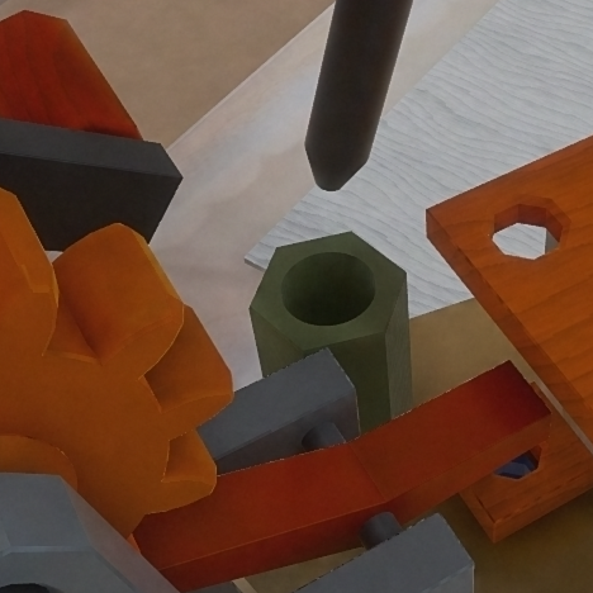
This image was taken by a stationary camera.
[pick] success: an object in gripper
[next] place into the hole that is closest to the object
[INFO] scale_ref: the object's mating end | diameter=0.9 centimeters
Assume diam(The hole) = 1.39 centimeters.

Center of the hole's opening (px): x=328, y=288
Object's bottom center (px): x=328, y=181
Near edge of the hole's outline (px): x=332, y=325
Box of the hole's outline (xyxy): [280, 252, 376, 325]
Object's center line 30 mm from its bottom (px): x=369, y=19
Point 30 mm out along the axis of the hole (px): x=309, y=137
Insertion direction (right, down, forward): [0.01, 0.68, 0.73]
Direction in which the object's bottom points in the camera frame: [-0.24, 0.64, 0.73]
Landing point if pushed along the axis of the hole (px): x=336, y=251
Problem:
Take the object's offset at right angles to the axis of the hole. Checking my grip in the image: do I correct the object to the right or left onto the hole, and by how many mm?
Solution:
Left, 2 mm
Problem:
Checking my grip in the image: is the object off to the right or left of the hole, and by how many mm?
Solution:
Right, 2 mm
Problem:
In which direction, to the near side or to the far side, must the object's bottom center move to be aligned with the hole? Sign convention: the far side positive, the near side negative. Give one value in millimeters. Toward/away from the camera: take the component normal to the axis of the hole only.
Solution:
-7
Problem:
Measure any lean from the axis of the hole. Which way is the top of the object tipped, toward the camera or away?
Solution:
toward
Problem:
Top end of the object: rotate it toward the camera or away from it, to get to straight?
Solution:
Away
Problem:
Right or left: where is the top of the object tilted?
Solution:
right
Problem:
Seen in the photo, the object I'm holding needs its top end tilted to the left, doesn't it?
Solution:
Yes
